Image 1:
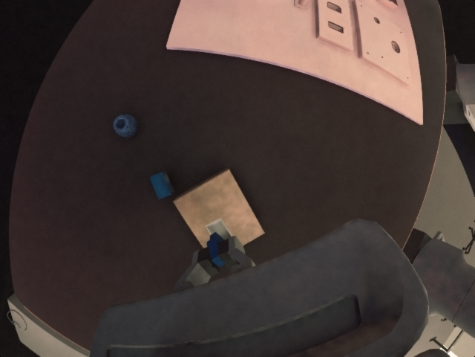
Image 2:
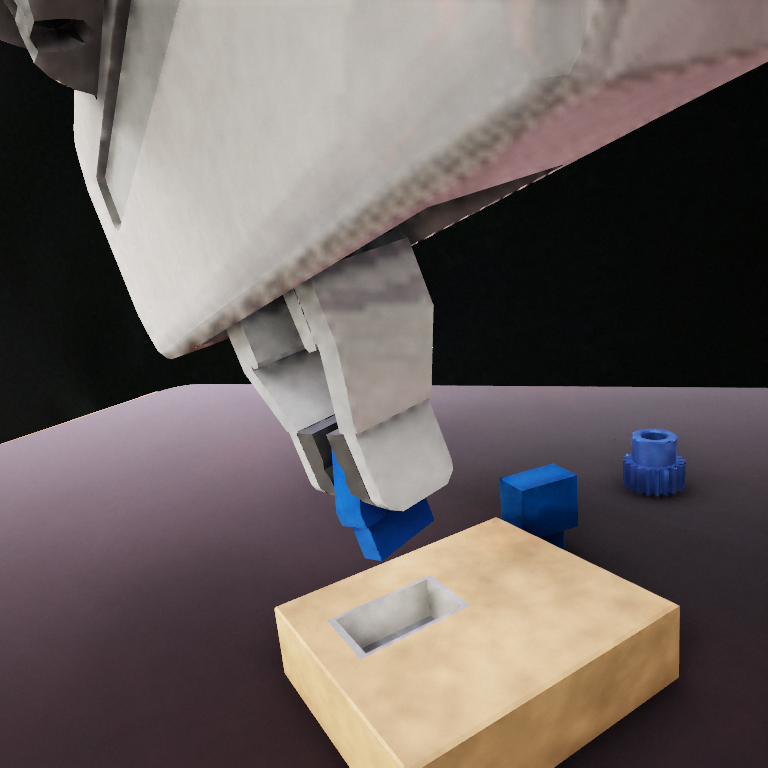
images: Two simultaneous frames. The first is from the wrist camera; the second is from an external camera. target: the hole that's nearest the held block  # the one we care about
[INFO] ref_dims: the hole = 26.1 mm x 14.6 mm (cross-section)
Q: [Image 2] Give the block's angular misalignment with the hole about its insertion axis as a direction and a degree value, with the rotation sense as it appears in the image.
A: anticlockwise 12 deg

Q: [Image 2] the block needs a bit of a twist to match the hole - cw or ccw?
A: cw

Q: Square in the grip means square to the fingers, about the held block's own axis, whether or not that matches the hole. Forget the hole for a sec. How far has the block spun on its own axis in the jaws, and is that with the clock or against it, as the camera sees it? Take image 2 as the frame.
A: 12 degrees against the clock

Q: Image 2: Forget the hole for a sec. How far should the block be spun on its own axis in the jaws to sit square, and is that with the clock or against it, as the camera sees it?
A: 12 degrees with the clock

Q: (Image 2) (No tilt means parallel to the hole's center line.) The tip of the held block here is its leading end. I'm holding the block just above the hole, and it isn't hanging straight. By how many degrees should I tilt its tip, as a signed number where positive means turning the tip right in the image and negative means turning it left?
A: -15°

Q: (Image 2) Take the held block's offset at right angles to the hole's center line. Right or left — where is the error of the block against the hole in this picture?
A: Right

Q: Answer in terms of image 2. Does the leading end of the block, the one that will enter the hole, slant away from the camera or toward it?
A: toward

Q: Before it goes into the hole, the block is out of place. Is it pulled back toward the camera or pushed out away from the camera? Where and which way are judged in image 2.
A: Pushed out
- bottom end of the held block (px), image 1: (219, 239)
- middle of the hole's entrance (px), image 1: (220, 234)
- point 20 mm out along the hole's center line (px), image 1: (222, 243)
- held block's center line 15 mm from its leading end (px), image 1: (219, 251)
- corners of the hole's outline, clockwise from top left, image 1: (206, 226), (220, 219), (234, 241), (221, 248)
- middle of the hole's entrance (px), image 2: (399, 612)
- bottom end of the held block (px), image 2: (400, 538)
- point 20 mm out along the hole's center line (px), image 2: (390, 533)
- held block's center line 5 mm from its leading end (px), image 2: (392, 518)
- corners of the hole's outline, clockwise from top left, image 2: (334, 620), (427, 579), (463, 605), (365, 653)
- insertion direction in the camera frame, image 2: [0.10, 0.97, 0.22]
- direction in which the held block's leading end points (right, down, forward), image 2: [0.36, 0.92, 0.13]
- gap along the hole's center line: 17.4 mm
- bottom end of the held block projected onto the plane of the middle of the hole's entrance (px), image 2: (407, 607)
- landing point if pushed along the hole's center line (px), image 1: (218, 232)

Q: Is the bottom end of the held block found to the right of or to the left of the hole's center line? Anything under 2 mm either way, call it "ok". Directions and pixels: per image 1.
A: ok

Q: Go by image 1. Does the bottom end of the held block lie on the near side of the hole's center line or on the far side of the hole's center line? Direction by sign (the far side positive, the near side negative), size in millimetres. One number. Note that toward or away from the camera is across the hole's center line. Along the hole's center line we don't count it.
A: -2.4

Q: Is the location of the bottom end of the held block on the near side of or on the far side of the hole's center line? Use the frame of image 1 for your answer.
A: near side
